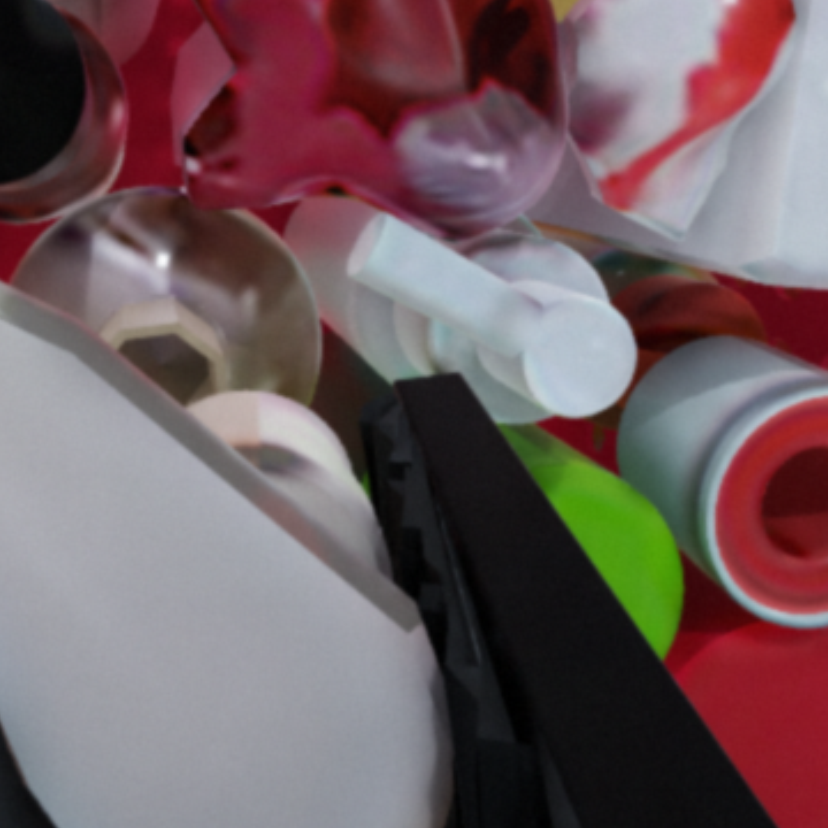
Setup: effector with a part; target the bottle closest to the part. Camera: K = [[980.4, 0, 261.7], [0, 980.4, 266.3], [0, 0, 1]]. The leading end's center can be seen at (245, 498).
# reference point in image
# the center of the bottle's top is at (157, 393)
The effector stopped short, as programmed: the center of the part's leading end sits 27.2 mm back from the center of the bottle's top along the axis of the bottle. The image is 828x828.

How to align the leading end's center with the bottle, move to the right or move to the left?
Left

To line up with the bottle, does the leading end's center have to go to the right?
No

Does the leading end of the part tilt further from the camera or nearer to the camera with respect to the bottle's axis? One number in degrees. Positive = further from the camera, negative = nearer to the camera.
-0.1

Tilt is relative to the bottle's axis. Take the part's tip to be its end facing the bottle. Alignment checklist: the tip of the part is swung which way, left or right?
right

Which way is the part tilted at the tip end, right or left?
Right

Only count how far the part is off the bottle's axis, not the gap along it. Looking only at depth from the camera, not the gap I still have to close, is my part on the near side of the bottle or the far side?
It's on the far side.

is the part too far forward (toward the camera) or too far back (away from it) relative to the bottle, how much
too far back, 6.3 mm

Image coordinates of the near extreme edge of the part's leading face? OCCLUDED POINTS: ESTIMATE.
(226, 391)

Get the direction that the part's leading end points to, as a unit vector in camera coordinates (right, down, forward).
[-0.03, -0.13, 0.99]

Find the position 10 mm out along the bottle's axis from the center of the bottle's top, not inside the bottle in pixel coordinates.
(158, 413)

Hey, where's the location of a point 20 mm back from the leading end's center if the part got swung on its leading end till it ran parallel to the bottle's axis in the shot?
(268, 578)

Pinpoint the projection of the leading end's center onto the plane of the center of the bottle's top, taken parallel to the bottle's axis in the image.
(224, 427)
